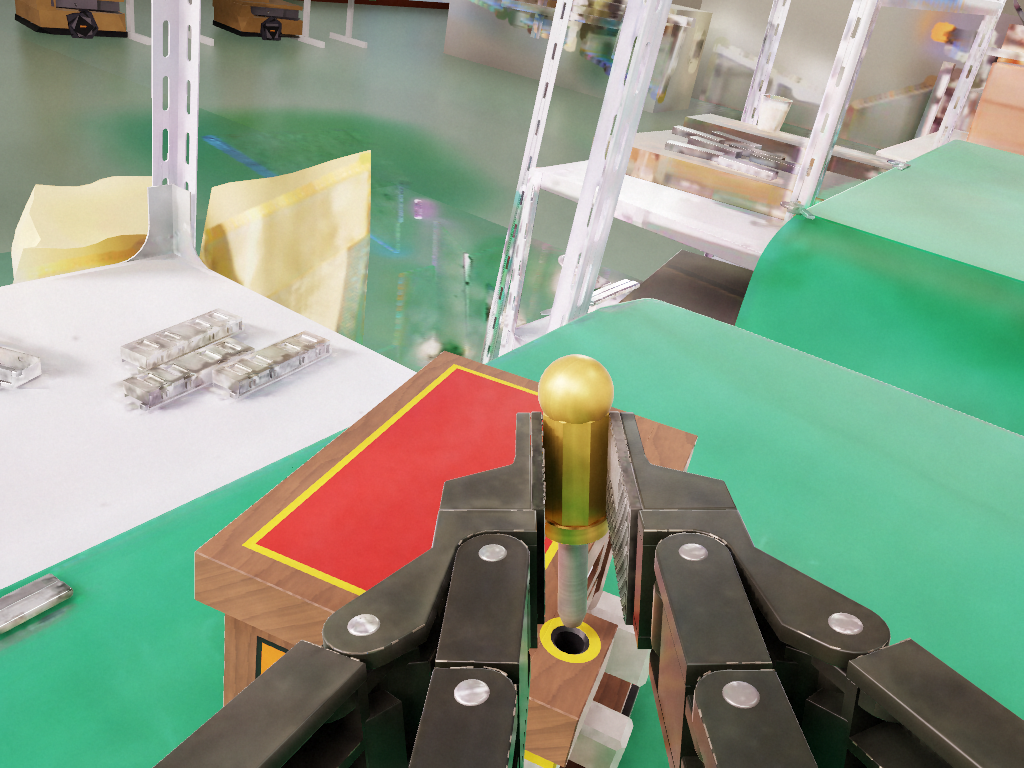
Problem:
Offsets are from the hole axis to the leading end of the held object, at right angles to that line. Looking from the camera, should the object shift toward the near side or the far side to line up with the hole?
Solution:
Near side
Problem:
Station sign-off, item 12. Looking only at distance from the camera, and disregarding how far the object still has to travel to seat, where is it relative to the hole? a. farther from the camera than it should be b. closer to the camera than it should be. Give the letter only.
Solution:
a
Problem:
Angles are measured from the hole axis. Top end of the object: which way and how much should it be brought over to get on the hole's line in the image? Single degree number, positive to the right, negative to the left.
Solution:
11.0°
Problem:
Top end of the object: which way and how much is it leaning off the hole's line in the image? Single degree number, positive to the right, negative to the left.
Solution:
-11.0°
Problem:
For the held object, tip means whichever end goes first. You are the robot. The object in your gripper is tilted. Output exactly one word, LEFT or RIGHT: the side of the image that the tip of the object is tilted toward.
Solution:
RIGHT
